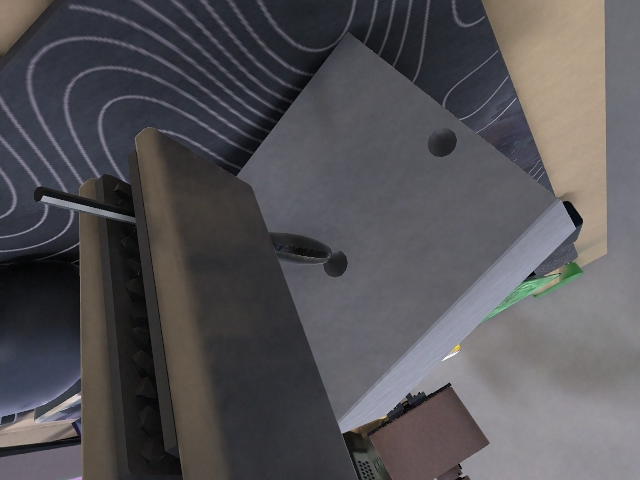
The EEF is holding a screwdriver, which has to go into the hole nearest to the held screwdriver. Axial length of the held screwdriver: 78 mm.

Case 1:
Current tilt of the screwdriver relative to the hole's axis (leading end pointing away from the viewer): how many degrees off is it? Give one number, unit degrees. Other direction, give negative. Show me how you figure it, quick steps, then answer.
Leading end at x=323, y=253
50 mm back along its center line: x=187, y=228
If it were straight, that would be at x=186, y=224
The difference has a component of 1.7 px toward the viewer
At about 4.08 px/mm, that's 1.7 / 4.08 = 0.4 mm
Its tail end leans asin(0.4 / 50) = 0° that way
Final answer: 0
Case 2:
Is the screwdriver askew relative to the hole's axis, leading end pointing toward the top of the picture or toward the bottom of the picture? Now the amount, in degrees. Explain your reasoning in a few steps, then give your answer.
Leading end at x=323, y=253
50 mm back along its center line: x=187, y=228
If it were straight, that would be at x=186, y=224
The difference has a component of 3.5 px toward the bottom of the picture
At about 5.59 px/mm, that's 3.5 / 5.59 = 0.6 mm
Its tail end leans asin(0.6 / 50) = 1° that way, so its leading end points toward the top of the picture
Final answer: Up, 1°
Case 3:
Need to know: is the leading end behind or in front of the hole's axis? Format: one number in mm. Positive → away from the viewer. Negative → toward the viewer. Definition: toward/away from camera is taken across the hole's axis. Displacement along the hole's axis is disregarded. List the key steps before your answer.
Leading end at x=323, y=253, hole at x=335, y=263
Gap along the axis ≈ 12.7 mm
Pushed straight in, it lands at x=345, y=258
Its miss has a component of 9.2 px toward the viewer
Scale that way ≈ 3.12 px/mm
Offset = 9.2 / 3.12 = 2.9 mm
Final answer: -2.9
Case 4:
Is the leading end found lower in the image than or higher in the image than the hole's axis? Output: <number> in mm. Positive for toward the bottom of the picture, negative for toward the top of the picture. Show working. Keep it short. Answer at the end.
Leading end at x=323, y=253, hole at x=335, y=263
Gap along the axis ≈ 12.7 mm
Pushed straight in, it lands at x=345, y=258
Its miss has a component of 6.8 px toward the top of the picture
Scale that way ≈ 3.54 px/mm
Offset = 6.8 / 3.54 = 1.9 mm
Final answer: -1.9
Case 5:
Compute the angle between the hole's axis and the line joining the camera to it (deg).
29°
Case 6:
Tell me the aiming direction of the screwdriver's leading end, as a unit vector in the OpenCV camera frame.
[0.49, 0.11, 0.86]
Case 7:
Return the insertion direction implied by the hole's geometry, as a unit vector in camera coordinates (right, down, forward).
[0.50, 0.13, 0.86]
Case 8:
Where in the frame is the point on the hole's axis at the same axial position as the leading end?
x=312, y=259
